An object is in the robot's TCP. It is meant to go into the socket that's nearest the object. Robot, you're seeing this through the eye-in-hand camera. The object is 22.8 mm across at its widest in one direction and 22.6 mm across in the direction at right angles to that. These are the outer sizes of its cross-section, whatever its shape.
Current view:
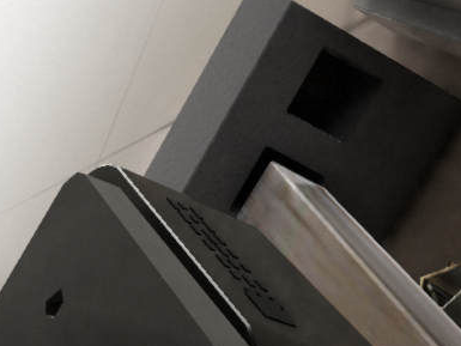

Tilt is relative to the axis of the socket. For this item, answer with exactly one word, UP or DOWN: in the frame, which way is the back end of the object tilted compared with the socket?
DOWN
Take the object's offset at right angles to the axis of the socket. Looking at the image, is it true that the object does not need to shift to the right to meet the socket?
No
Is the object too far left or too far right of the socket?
left
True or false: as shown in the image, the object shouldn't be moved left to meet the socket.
True
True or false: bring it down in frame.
False
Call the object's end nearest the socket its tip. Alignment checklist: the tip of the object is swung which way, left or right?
right
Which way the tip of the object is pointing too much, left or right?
It points too much to the right.
